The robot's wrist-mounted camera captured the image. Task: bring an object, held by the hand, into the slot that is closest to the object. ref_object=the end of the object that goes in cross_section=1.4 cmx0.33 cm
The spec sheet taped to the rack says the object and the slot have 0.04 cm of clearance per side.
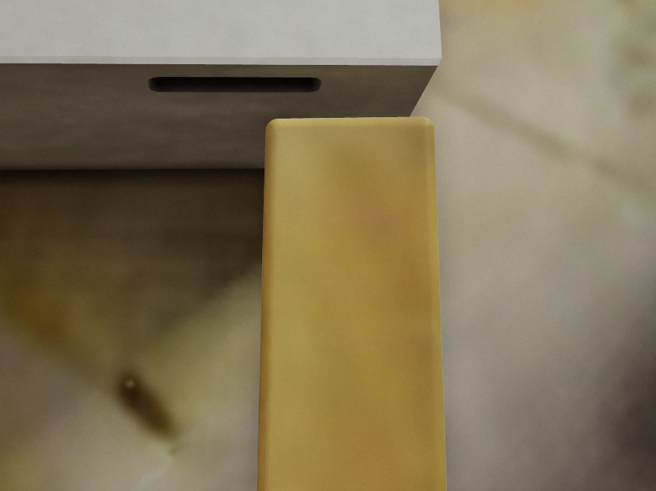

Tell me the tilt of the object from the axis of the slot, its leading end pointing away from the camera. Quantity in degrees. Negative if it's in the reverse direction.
-3.1
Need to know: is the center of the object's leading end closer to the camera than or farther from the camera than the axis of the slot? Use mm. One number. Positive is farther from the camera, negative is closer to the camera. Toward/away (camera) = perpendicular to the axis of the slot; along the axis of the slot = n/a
-6.9
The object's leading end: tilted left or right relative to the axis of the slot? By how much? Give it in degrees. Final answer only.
right, 1.6°
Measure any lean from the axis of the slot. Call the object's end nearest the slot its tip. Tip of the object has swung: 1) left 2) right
2
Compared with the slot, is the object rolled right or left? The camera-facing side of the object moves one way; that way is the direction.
left
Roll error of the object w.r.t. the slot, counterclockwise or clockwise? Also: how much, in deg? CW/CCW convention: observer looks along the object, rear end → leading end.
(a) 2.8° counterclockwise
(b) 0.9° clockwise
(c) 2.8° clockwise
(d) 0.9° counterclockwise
a
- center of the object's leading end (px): x=350, y=117
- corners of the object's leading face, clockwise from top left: x=265, y=112, x=436, y=113, x=430, y=123, x=265, y=121
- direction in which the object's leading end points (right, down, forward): [-0.01, -0.98, 0.22]
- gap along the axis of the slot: 5.3 mm
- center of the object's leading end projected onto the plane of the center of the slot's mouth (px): x=347, y=55
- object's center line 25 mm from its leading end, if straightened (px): x=361, y=440
